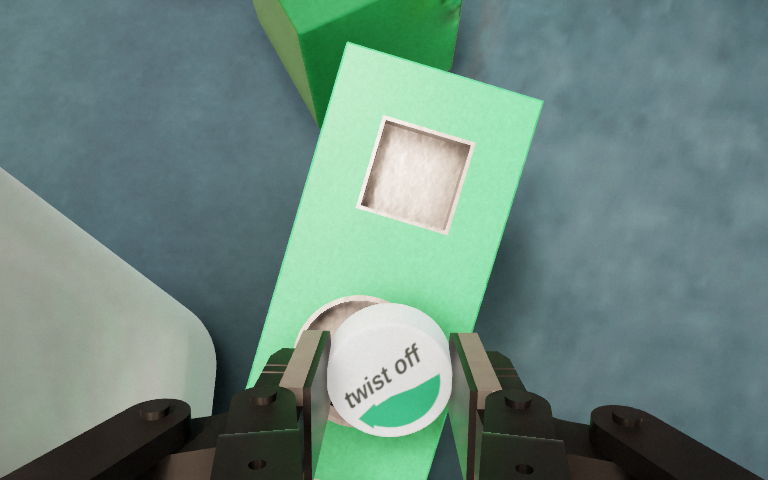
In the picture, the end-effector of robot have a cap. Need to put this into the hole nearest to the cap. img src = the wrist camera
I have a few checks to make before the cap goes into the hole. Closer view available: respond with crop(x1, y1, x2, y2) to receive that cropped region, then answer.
crop(260, 130, 610, 480)
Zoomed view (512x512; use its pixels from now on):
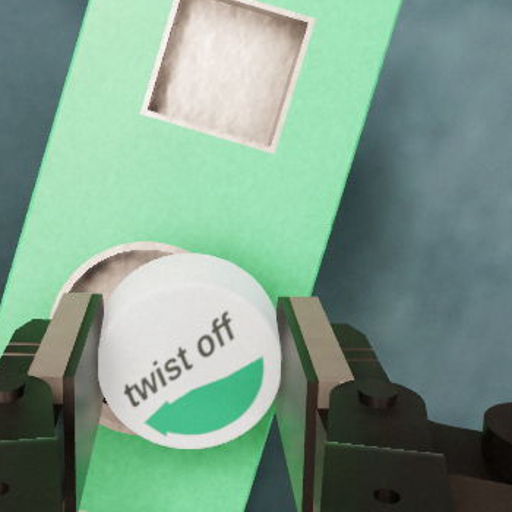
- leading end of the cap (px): [189, 336]
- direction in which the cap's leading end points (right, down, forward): [0.01, -0.26, 0.97]
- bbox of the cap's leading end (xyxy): [100, 252, 278, 415]
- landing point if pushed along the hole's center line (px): [189, 329]
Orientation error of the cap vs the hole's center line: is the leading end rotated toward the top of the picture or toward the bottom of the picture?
up
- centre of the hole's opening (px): [145, 339]
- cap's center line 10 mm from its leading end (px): [189, 362]
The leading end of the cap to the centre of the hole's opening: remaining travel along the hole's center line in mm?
Unclear from nearly end-on: about 0 to 10 mm. A side view would settle it.
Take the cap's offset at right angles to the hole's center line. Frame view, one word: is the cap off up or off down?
up
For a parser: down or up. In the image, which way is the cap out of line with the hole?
up
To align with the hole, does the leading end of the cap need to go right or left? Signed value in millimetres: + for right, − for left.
-8.3
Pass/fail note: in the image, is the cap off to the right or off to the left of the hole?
Off to the right
